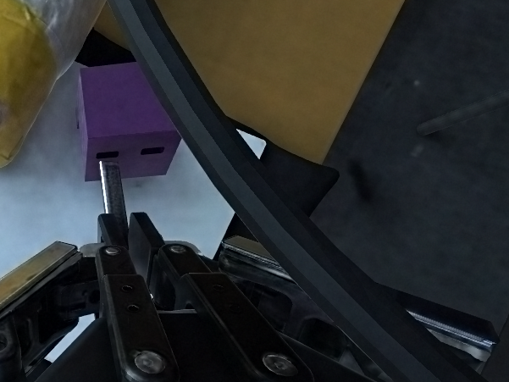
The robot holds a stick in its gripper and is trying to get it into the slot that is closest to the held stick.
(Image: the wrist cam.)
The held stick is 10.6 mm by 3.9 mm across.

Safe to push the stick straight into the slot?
No. Roll the stick 13° counterclockwise, as seen from its back end. Then slide it straight in.
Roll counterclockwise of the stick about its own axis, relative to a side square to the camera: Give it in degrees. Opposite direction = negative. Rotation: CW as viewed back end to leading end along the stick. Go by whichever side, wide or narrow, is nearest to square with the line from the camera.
-23
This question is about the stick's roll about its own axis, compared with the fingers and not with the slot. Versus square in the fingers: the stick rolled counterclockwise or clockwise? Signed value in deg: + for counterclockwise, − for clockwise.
-11
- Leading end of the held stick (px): [108, 162]
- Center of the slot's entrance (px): [107, 155]
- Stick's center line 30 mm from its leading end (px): [114, 211]
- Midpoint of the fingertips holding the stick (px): [120, 231]
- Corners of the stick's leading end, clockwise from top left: [99, 159], [118, 160], [116, 165], [97, 164]
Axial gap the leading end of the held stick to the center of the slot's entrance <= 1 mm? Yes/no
No
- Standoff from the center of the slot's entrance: 5.1 mm
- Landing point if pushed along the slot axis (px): [107, 154]
